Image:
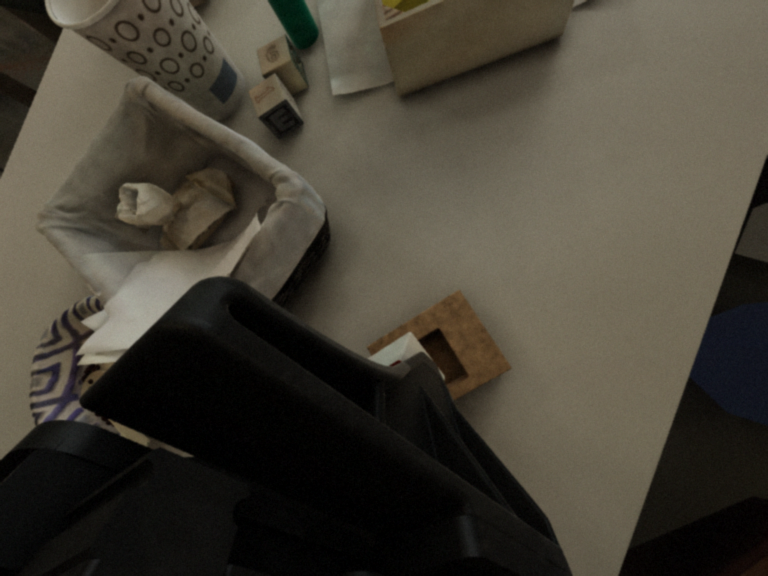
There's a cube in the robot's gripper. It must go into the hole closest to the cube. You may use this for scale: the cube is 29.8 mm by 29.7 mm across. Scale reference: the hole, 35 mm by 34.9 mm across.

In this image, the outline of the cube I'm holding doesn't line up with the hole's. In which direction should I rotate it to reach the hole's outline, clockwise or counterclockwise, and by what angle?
Clockwise, 2°.
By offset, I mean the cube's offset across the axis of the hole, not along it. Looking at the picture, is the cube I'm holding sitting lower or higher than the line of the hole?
higher
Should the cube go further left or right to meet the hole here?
right
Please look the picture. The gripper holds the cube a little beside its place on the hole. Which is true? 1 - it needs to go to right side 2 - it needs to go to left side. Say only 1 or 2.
1
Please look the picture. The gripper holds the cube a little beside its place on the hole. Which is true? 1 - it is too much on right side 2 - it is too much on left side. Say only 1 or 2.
2
